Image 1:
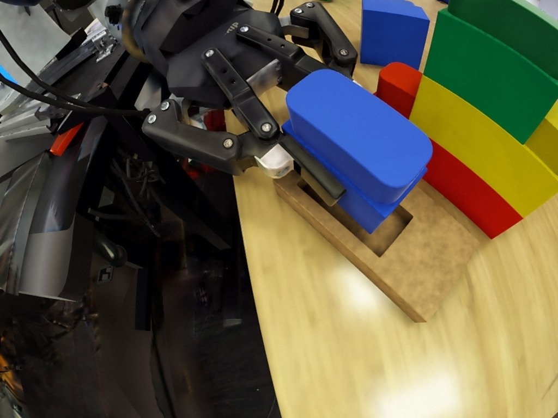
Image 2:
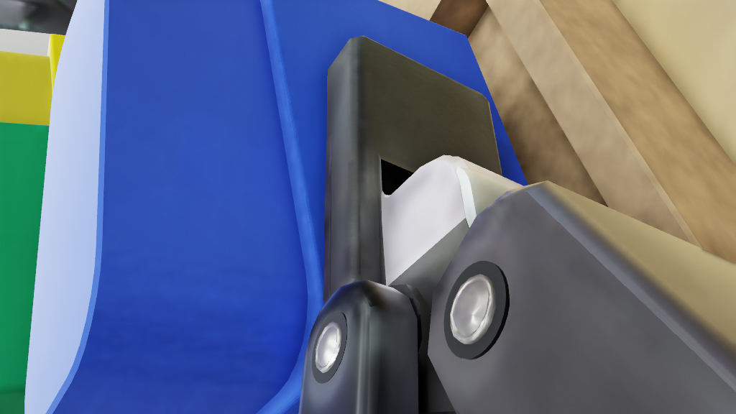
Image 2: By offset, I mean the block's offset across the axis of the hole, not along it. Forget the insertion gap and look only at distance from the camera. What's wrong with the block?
Too close to the camera.
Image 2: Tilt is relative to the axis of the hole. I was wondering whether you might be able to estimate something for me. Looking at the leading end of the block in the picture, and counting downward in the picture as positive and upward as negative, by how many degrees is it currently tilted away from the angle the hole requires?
+9°
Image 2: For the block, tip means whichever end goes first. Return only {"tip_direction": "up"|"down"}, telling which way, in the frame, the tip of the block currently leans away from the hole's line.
{"tip_direction": "down"}
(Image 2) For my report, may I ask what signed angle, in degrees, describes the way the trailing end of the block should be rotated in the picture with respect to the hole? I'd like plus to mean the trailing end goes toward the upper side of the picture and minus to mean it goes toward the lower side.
-9°
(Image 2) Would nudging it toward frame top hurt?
No
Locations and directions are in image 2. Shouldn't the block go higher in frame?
Yes
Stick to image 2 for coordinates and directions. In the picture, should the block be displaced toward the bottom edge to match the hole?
No
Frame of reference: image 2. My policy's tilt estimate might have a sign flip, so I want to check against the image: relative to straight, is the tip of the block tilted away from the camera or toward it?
The tip is tilted away from the camera.
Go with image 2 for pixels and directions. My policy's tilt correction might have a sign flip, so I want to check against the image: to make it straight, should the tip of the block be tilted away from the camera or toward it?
The tip should be tilted toward the camera.
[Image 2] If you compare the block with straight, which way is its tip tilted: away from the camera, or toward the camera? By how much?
Away from the camera, 3 degrees
